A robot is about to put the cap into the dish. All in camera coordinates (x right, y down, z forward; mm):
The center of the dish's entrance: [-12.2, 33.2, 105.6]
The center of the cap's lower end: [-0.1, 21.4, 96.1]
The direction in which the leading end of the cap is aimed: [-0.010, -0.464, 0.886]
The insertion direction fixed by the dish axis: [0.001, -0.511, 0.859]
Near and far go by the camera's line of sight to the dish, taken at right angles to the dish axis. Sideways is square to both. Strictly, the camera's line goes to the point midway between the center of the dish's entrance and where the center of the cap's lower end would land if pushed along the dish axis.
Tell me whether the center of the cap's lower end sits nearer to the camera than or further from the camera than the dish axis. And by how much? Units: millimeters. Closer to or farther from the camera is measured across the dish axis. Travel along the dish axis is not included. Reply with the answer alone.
Nearer, 15.9 mm
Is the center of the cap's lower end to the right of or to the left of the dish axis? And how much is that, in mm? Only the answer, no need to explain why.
Right, 10.8 mm
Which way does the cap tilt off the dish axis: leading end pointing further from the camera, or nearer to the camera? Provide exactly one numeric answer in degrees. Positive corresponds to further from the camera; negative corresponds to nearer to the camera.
3.1
